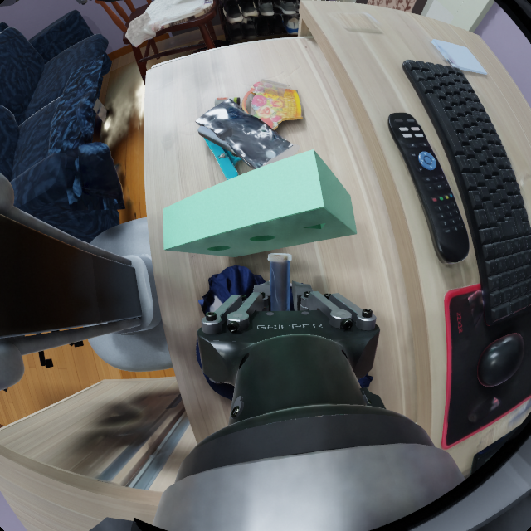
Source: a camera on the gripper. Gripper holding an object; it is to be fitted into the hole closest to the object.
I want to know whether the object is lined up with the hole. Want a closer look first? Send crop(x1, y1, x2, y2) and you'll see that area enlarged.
crop(200, 220, 340, 360)
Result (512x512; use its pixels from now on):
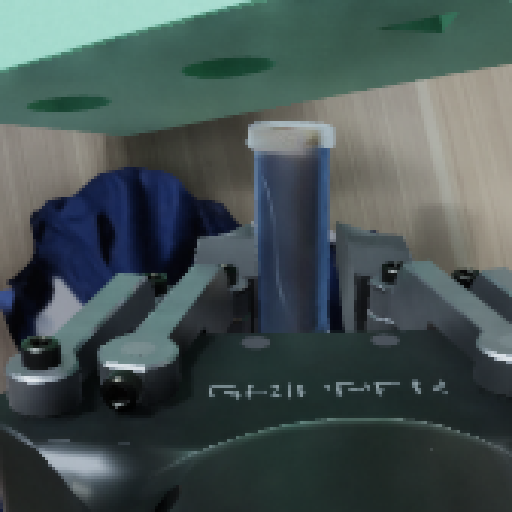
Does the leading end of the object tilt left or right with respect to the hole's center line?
Right
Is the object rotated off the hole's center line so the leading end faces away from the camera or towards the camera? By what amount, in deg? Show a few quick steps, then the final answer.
If it were straight, the object would be seen about 82° from end-on
It's seen about 94° from end-on
Its rear end leans 94 - 82 = 12° away from the camera, so its leading end points towards the camera
Answer: Towards, 12°
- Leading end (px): [291, 124]
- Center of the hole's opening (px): [228, 67]
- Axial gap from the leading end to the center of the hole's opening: 16.3 mm
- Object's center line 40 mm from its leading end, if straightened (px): [308, 292]
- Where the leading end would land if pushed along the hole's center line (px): [283, 57]
